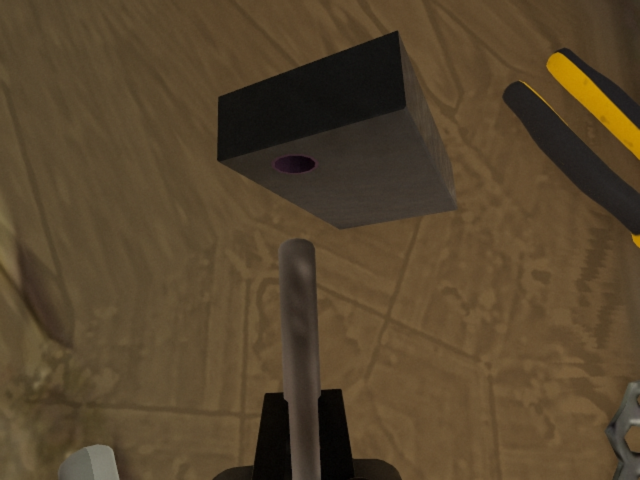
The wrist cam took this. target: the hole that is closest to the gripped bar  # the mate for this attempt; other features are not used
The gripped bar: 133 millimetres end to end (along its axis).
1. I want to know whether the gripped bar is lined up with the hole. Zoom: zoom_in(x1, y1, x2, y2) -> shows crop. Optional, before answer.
zoom_in(90, 90, 420, 420)
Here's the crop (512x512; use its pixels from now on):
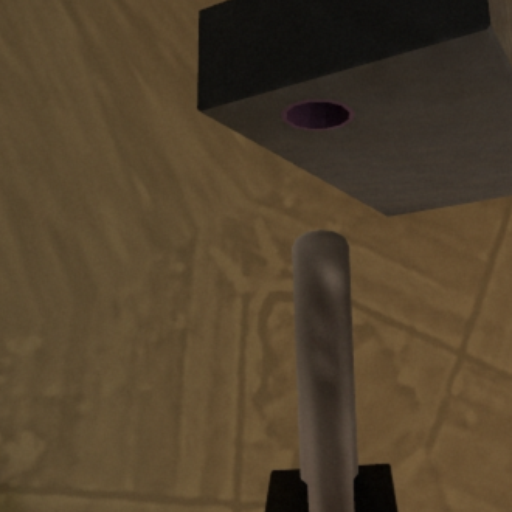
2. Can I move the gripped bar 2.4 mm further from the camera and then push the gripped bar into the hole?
Not yet. Tilt the gripped bar's rear end 12° nearer to the camera, pivoting on its leading end. Then make that move, and push it straight in.
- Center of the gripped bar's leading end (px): [319, 229]
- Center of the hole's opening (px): [318, 115]
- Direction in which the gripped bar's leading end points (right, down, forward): [-0.05, -1.00, 0.03]
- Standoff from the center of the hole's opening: 27.0 mm
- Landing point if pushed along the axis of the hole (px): [315, 111]
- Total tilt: 12°
